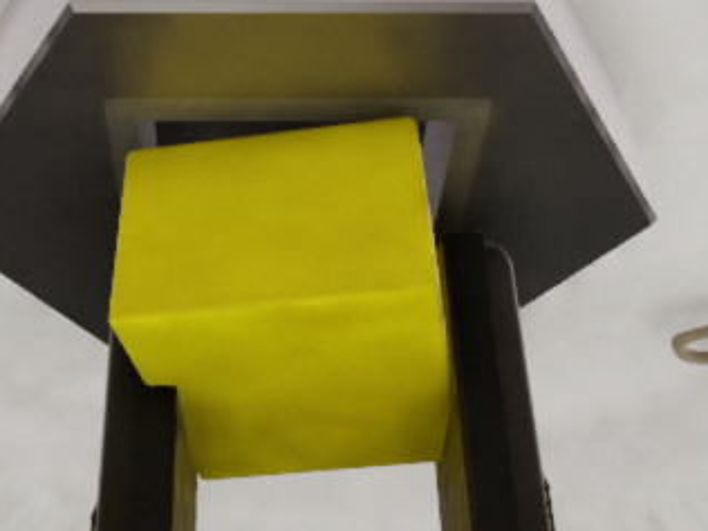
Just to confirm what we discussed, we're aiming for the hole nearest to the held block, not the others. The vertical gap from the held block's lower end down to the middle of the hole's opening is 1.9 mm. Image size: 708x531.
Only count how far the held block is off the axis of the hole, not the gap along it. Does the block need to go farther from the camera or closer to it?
Farther from the camera, by 2.2 mm.
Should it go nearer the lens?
No
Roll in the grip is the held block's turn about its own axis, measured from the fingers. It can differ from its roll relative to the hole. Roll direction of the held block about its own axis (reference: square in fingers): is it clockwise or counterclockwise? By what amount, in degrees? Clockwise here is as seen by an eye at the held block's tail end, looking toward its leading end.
counterclockwise, 9 deg
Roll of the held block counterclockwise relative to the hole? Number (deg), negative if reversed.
11
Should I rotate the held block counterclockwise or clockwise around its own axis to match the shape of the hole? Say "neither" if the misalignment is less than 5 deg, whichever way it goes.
clockwise
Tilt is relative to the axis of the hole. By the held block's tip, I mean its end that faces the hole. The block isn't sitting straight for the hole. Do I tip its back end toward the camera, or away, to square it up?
Away
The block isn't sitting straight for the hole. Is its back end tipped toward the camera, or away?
Toward
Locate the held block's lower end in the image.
(298, 230)
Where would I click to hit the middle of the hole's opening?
(292, 225)
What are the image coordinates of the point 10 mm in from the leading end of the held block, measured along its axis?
(300, 323)
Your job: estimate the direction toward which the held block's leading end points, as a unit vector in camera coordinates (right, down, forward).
[0.00, -0.70, 0.71]
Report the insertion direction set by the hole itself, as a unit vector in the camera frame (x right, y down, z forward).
[-0.01, -0.72, 0.69]
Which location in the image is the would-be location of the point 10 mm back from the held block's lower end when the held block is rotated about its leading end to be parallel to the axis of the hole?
(301, 324)
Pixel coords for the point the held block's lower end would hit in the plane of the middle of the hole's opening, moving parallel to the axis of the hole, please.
(297, 213)
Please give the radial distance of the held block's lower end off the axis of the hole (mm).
2.2 mm
